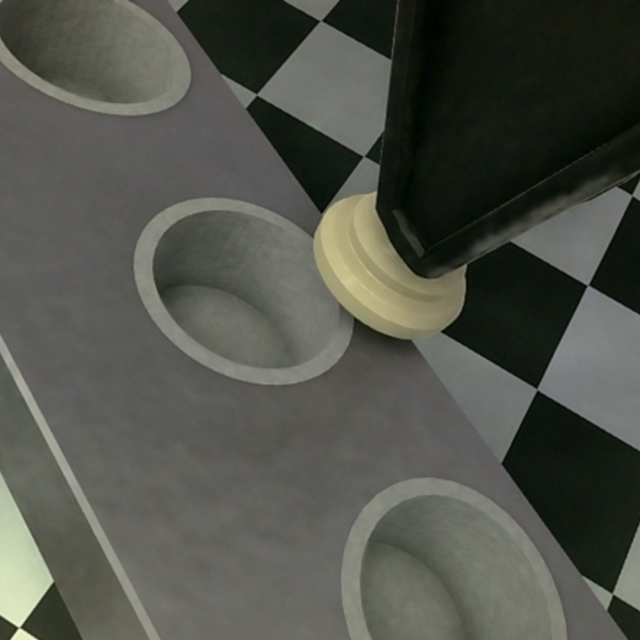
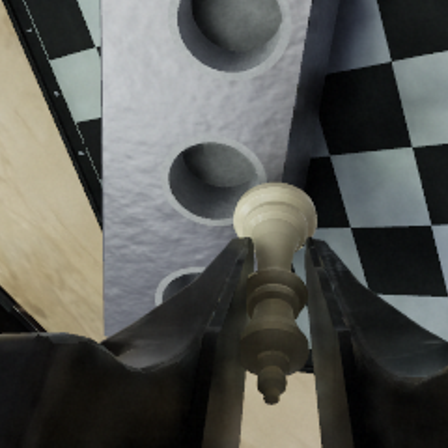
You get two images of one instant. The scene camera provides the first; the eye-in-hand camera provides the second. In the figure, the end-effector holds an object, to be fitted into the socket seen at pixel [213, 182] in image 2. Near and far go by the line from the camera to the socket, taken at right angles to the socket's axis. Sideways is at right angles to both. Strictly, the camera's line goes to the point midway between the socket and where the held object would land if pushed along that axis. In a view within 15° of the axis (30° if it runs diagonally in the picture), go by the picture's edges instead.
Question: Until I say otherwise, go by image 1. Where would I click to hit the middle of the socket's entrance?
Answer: (250,284)
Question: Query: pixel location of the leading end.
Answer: (384,272)
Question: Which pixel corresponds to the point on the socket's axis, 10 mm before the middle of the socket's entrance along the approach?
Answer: (276,240)
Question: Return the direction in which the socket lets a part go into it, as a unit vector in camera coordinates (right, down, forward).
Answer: [-0.43, 0.53, 0.73]
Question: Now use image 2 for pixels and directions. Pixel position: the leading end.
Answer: (275,215)
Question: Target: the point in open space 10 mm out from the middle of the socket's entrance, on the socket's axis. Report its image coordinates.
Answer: (208,200)
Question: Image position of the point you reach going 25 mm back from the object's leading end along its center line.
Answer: (274,273)
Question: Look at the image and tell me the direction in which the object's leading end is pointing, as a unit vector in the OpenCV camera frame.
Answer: [0.01, -0.44, 0.90]
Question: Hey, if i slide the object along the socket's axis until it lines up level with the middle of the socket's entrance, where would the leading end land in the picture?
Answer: (276,208)
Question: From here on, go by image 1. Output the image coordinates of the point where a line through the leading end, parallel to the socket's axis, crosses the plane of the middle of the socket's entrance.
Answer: (372,287)
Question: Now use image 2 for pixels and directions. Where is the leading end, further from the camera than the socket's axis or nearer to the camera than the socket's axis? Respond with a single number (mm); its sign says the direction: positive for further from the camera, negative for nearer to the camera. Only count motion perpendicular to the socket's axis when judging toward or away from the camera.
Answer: 6
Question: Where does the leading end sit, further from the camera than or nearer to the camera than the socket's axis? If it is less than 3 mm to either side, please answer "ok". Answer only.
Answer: Further
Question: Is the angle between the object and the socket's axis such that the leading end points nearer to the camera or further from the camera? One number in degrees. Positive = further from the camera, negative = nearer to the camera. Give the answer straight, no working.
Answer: -1
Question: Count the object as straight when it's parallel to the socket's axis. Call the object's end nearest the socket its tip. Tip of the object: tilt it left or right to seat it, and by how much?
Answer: Right by 2°
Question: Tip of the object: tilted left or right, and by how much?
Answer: Left by 2°
